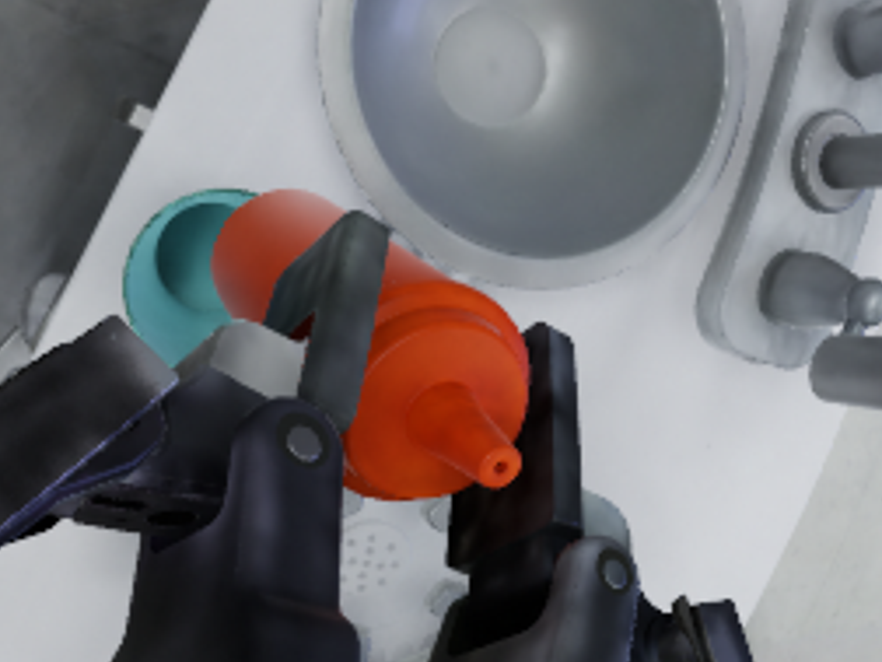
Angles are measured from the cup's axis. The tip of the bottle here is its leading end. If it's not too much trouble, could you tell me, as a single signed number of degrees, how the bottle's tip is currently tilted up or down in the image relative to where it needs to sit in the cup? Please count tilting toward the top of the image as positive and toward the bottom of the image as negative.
+7°

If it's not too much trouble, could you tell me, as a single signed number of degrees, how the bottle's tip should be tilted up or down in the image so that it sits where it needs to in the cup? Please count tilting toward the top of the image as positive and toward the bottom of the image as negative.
-7°

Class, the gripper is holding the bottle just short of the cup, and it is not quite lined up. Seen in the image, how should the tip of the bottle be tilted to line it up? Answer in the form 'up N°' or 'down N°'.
down 7°

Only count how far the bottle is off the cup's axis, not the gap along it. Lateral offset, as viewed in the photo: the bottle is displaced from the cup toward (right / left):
Right

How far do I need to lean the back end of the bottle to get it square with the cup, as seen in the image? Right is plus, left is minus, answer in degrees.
-6°

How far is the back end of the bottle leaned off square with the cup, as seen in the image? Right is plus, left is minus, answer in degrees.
6°

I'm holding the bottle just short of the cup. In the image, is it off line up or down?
up

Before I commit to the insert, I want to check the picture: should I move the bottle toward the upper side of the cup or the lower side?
Move it toward the lower side in the picture.

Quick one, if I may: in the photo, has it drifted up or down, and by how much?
Up, 7 mm
